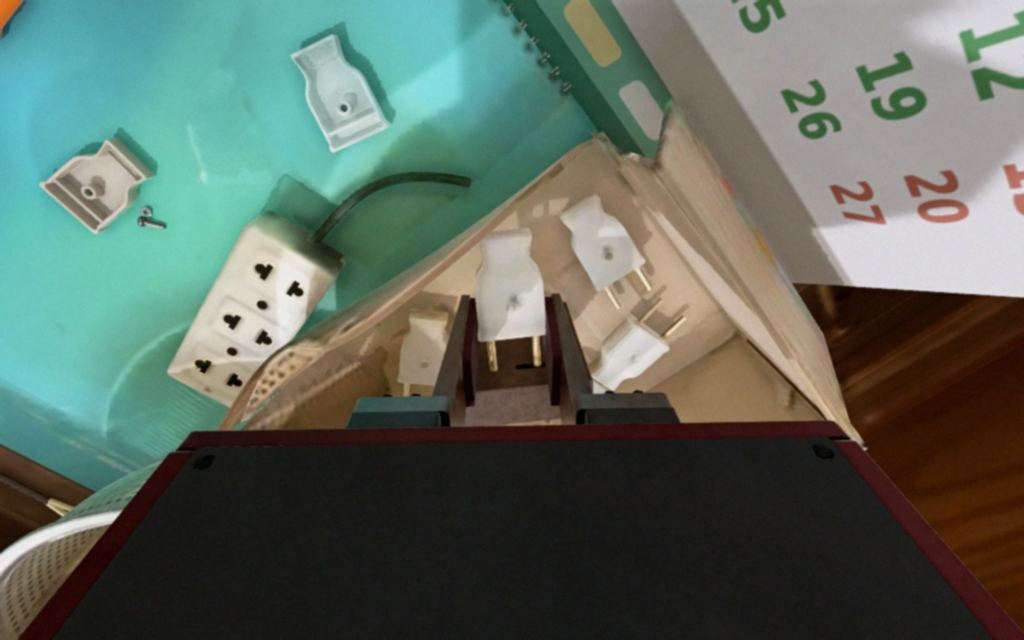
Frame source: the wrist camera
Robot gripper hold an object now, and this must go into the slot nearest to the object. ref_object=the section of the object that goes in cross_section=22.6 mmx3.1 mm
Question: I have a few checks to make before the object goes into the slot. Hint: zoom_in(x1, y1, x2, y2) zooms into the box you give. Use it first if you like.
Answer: zoom_in(380, 180, 630, 430)
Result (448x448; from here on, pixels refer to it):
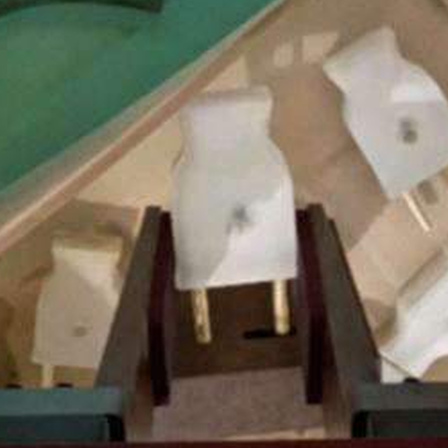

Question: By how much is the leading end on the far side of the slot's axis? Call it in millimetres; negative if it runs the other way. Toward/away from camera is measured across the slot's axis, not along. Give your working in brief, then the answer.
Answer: Leading end at (243, 335), slot at (288, 331)
Gap along the axis ≈ 1.7 mm
Pushed straight in, it lands at (243, 341)
Its miss has a component of 6.4 px to the near side
Scale that way ≈ 2.28 px/mm
Offset = 6.4 / 2.28 = 2.8 mm
=> -2.8

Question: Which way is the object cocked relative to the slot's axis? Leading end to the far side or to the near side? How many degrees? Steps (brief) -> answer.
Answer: If it were straight, the object would be seen about 56° from end-on
It's seen about 57° from end-on
Its back end leans 57 - 56 = 1° to the far side, so its leading end points to the near side
=> near side, 1°

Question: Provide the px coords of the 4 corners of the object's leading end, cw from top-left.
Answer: (197, 337), (288, 327), (289, 334), (197, 344)

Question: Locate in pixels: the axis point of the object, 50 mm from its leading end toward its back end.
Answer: (224, 141)

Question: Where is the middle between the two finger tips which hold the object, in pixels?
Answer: (235, 252)

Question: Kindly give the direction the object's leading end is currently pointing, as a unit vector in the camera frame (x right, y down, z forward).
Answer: [0.09, 0.89, 0.45]

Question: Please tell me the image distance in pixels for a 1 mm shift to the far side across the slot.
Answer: 2.3

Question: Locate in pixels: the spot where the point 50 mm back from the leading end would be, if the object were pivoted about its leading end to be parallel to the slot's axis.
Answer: (224, 143)

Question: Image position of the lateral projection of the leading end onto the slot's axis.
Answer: (288, 325)

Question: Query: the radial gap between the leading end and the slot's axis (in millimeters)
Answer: 11.5 mm
